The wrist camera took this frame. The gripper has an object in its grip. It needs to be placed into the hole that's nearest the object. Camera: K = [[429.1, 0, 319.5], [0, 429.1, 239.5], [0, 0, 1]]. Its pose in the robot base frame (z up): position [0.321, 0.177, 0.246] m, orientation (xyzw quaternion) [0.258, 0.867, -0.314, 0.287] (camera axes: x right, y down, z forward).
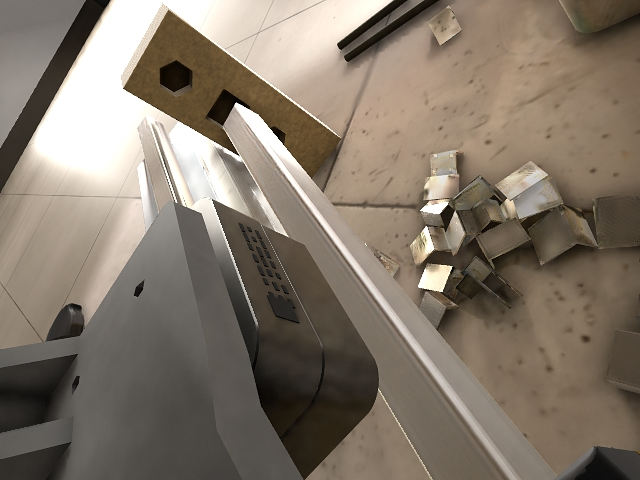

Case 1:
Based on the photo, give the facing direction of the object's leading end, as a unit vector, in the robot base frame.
[0.18, -0.98, -0.02]

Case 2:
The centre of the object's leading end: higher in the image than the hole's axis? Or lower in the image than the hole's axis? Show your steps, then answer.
Leading end at [240, 121], hole at [228, 112]
Gap along the axis ≈ 6.9 mm
Pushed straight in, it lands at [238, 118]
Its miss has a component of 7.3 px down in the image
Scale that way ≈ 1.17 px/mm
Offset = 7.3 / 1.17 = 6.2 mm
Answer: lower

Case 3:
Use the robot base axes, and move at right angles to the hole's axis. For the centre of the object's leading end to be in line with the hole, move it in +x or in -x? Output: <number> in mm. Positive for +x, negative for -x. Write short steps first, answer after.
Move right ≈ -8.3 mm, along [-0.68, -0.13, -0.72]
Move down in the image ≈ -6.3 mm, along [0.71, 0.14, -0.70]
x: -8.3 × -0.68 + -6.3 × 0.71 = 1.2 mm
Answer: 1.2

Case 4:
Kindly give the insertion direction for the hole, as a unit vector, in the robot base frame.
[0.19, -0.98, 0.00]

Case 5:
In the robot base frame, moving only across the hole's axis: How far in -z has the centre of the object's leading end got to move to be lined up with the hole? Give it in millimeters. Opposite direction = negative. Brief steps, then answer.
Move right ≈ -8.3 mm, along [-0.68, -0.13, -0.72]
Move down in the image ≈ -6.3 mm, along [0.71, 0.14, -0.70]
z: -8.3 × -0.72 + -6.3 × -0.7 = 10.4 mm
Answer: -10.4

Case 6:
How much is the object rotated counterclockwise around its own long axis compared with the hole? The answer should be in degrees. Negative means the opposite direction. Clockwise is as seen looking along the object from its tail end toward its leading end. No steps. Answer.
5

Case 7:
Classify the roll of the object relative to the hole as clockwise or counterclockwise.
counterclockwise

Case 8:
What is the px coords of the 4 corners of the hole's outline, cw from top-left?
[223, 88], [251, 107], [232, 135], [204, 118]

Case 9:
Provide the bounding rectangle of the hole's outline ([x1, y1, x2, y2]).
[204, 88, 251, 135]

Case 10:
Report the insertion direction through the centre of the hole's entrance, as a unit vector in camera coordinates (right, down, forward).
[-0.40, -0.54, 0.74]

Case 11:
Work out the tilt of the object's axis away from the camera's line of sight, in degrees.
23

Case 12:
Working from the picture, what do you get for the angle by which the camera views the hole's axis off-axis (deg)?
22

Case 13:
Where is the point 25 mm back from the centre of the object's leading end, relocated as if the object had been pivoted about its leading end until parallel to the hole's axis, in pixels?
[248, 131]

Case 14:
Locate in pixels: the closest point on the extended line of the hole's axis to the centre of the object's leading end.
[230, 115]
